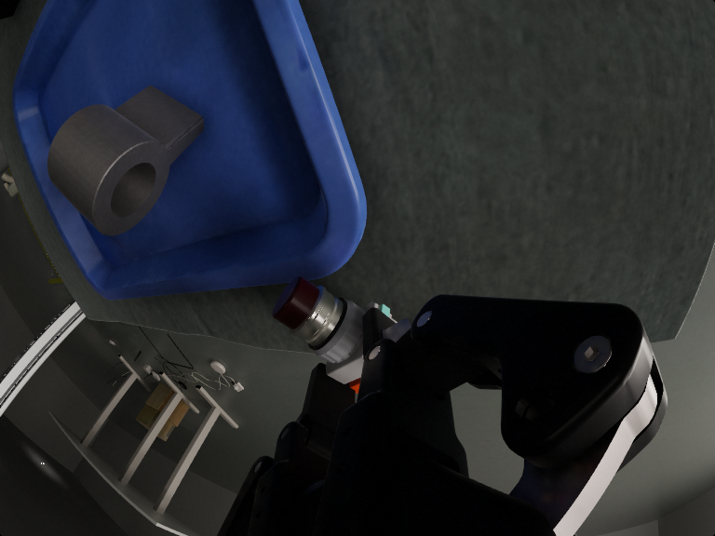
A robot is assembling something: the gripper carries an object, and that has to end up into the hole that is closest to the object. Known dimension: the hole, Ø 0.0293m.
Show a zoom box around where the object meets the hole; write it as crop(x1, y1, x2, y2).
crop(60, 50, 450, 440)
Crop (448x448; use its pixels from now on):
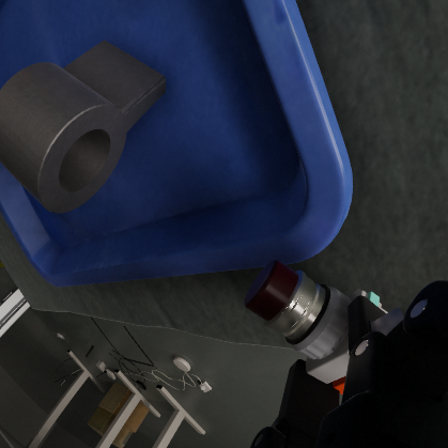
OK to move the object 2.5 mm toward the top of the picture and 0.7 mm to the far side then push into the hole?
No. That move goes the wrong way. Tilt the object's tail end 11° to the near side, pivoting on its leading end. Shift the object 2.5 mm toward the bottom of the picture and 0.7 mm to the far side. Then slide it straight in.
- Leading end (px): [258, 281]
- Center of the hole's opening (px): [85, 161]
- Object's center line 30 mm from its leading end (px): [323, 324]
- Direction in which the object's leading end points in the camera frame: [-0.75, -0.57, -0.32]
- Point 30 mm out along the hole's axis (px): [134, 200]
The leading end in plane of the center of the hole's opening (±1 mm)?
No
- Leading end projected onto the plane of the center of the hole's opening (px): [88, 155]
